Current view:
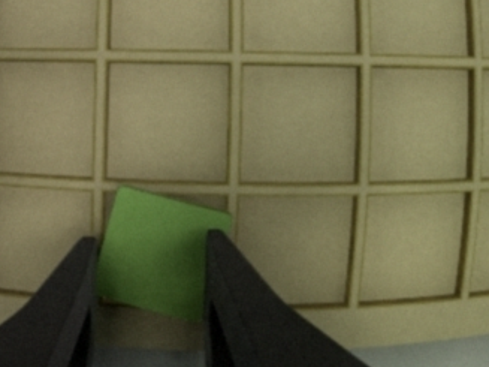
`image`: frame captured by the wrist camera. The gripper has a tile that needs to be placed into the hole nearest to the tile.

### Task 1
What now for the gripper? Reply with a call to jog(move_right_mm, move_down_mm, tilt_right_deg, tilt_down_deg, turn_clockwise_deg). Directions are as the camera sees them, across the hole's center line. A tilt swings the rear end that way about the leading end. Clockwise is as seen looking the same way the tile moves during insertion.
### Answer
jog(0.3, 0.3, 0, 1, -13)
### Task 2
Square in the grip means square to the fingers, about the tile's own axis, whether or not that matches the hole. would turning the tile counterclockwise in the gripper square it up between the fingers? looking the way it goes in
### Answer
yes
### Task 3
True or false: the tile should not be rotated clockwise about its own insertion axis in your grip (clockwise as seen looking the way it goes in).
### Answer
True
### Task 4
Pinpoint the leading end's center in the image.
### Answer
(161, 252)
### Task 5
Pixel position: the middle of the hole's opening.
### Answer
(162, 252)
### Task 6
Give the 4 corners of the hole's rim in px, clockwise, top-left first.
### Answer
(103, 191), (226, 196), (220, 308), (101, 303)
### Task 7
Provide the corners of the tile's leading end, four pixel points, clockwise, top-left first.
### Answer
(120, 182), (232, 212), (200, 317), (91, 288)
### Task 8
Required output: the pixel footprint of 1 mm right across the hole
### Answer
4.6
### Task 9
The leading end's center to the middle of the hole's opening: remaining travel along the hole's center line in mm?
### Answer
Hard to tell from nearly end-on: roughly 0 to 7 mm. A look from the side would help.
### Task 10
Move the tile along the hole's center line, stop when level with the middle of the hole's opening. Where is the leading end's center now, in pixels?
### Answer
(161, 251)
